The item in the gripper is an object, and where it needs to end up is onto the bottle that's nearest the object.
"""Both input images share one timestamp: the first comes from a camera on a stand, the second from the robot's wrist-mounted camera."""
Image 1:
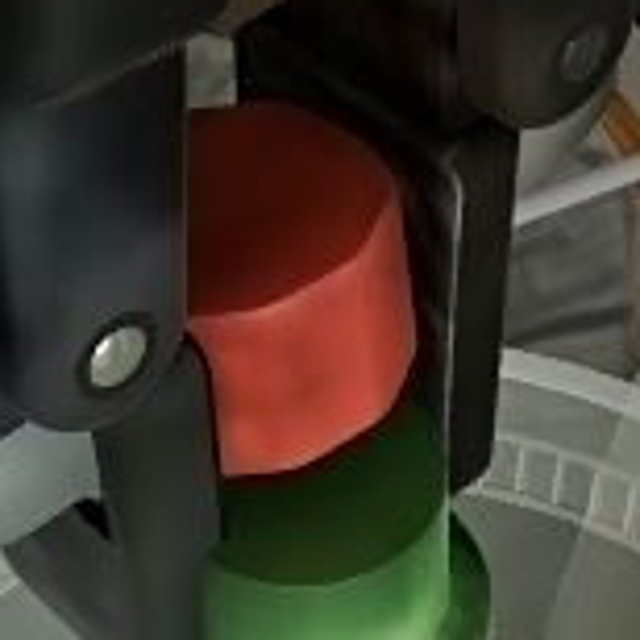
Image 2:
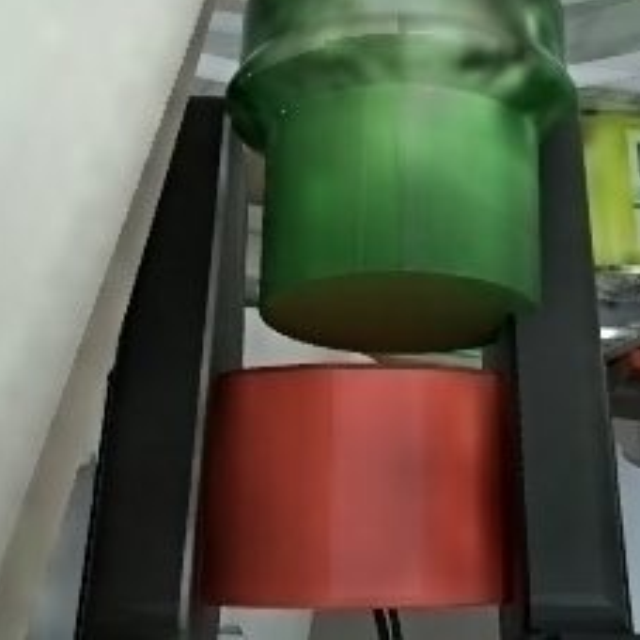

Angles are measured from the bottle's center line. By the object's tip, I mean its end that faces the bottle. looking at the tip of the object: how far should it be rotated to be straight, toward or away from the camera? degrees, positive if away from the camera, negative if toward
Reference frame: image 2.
+8°
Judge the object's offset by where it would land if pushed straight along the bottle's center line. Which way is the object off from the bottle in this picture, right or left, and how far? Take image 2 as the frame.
Left, 2.7 mm
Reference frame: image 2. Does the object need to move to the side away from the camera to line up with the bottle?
No
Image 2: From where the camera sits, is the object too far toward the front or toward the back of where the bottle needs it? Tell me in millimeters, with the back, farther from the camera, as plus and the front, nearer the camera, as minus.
+8.5 mm
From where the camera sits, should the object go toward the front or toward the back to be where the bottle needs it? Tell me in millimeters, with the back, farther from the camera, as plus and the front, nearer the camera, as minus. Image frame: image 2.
-8.5 mm
